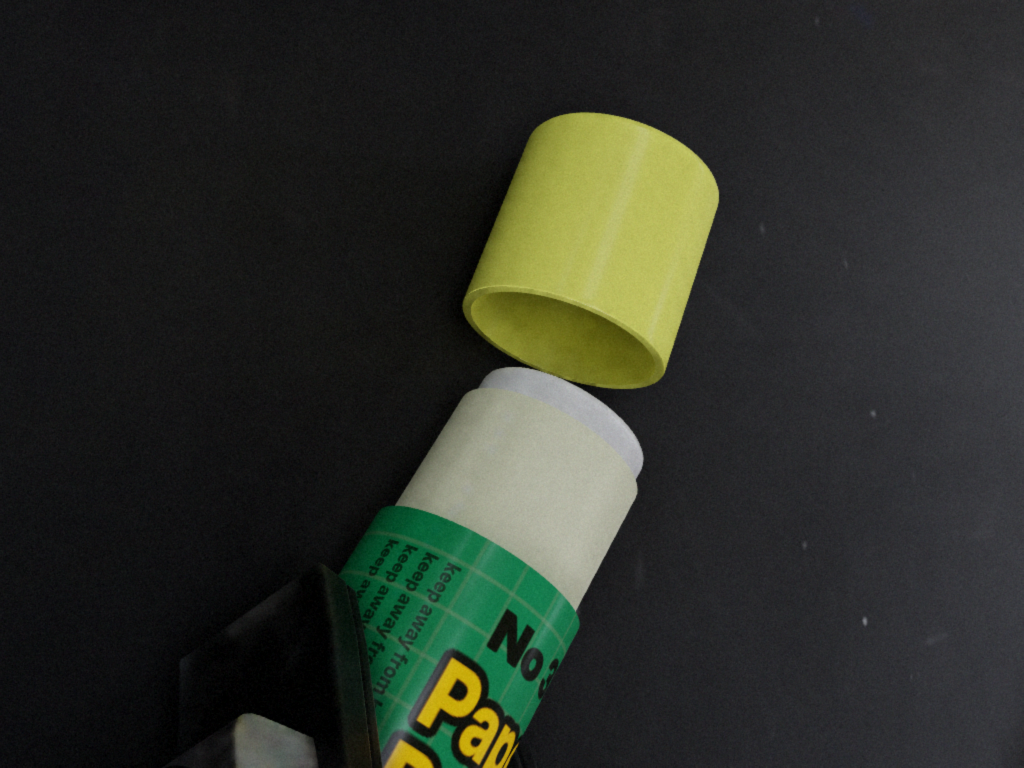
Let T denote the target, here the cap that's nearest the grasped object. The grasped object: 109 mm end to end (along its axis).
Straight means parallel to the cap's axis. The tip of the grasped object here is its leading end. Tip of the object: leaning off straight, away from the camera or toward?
Away
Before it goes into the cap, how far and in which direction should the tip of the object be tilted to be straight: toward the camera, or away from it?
7° toward the camera
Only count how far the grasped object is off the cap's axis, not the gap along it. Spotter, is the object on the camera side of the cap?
Yes
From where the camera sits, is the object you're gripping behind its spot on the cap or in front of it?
In front
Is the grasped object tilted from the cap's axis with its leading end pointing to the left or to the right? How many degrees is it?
Right, 10°
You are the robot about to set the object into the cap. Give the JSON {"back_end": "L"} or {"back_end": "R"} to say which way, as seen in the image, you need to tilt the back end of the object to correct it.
{"back_end": "R"}
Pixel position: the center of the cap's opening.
(561, 341)
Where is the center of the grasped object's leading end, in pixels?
(563, 421)
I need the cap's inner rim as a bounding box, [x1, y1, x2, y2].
[472, 292, 655, 384]
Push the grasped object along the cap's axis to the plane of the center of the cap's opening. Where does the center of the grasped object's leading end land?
(590, 344)
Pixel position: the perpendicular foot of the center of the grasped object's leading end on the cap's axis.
(534, 416)
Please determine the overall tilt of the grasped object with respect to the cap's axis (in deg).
12°
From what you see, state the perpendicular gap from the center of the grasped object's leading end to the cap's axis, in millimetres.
5 mm
